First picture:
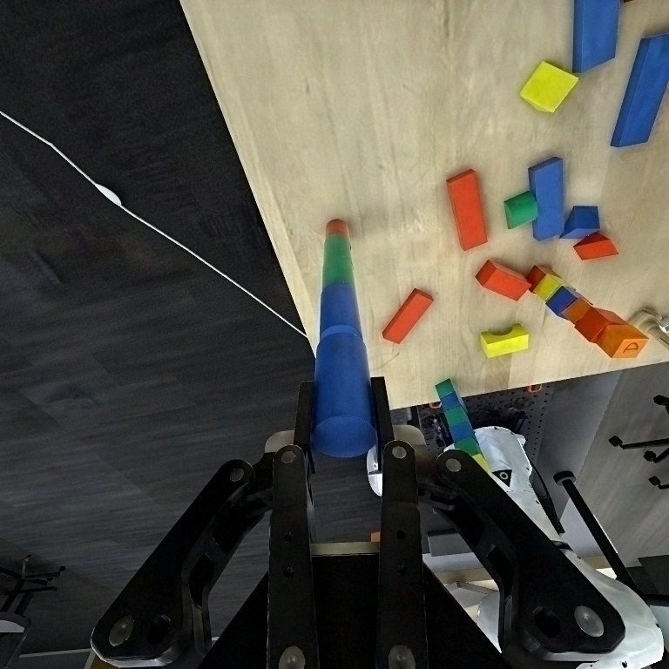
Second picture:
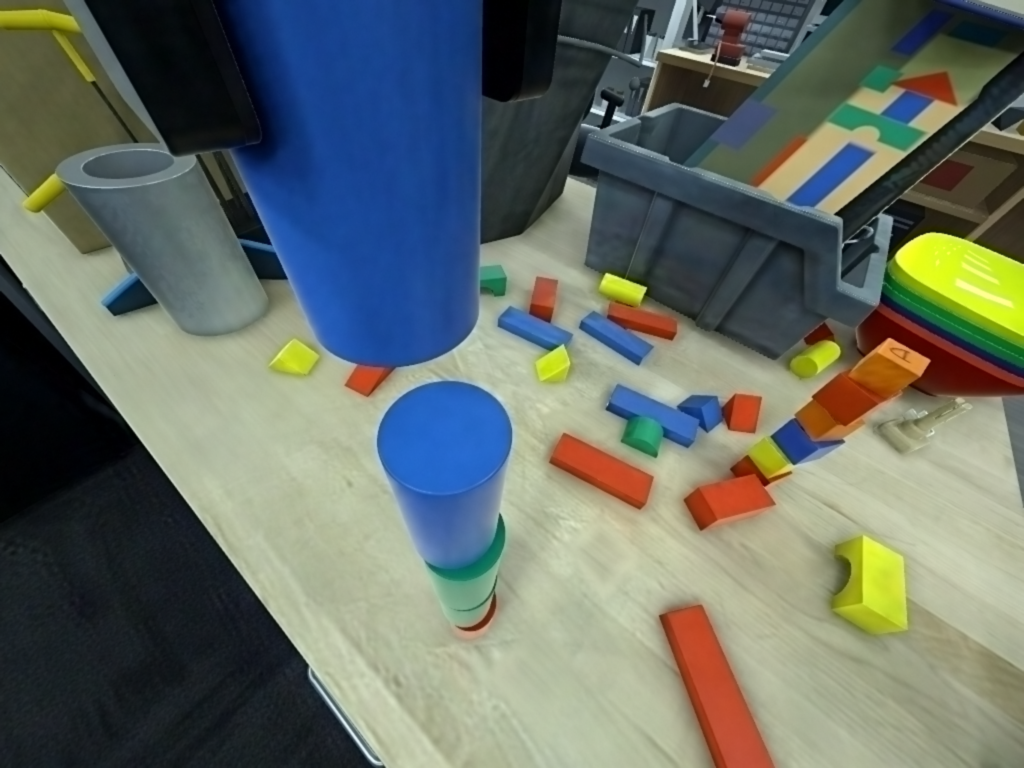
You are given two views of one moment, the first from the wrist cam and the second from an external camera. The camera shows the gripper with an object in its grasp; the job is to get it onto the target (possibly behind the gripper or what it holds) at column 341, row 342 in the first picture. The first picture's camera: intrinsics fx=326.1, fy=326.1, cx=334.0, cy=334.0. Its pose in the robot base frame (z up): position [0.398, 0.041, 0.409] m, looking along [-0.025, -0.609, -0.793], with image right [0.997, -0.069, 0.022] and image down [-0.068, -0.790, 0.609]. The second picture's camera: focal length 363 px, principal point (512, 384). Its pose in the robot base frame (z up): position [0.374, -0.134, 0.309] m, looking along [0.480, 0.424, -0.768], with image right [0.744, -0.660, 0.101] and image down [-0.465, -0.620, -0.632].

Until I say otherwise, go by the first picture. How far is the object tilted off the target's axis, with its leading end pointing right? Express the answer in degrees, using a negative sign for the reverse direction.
1
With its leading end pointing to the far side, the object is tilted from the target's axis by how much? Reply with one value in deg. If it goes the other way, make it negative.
1
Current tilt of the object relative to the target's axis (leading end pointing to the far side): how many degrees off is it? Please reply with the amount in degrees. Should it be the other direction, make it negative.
1
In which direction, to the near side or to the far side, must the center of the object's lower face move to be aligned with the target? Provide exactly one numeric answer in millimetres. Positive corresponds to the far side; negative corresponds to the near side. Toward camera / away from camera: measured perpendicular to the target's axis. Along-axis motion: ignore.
13
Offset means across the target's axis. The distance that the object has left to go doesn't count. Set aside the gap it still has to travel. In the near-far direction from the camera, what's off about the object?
It's too near the camera.
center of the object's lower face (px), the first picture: (341, 351)
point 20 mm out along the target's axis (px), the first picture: (342, 362)
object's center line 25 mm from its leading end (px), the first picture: (342, 382)
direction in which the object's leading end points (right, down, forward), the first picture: [-0.01, -0.59, 0.80]
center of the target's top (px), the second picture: (446, 430)
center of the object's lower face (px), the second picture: (398, 309)
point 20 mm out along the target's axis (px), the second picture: (441, 370)
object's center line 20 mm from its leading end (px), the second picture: (375, 196)
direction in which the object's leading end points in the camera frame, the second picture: [-0.08, 0.64, 0.77]
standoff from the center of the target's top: 25 mm
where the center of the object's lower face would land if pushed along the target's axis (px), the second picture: (413, 392)
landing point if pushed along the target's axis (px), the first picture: (339, 326)
